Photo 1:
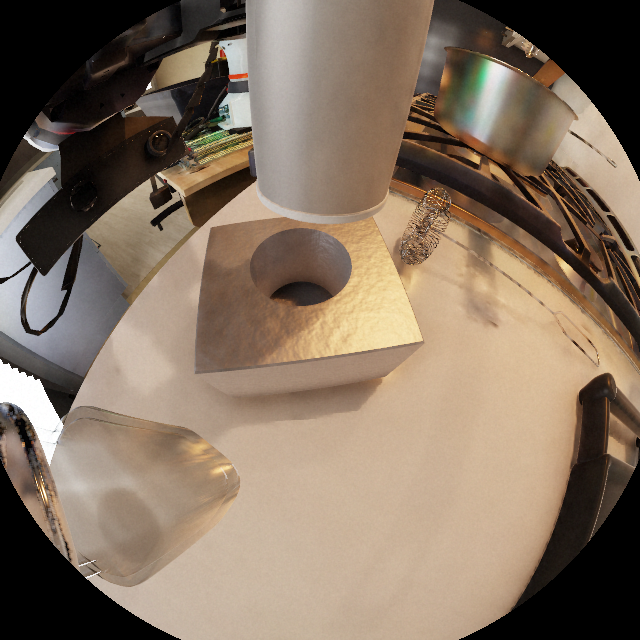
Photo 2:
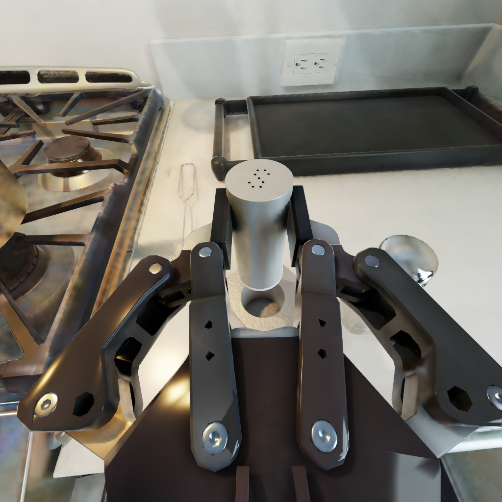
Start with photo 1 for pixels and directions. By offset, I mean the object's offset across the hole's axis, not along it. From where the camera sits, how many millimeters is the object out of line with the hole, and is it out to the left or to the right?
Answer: 5.5 mm, to the right
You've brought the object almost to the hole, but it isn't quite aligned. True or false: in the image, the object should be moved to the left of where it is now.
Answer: True
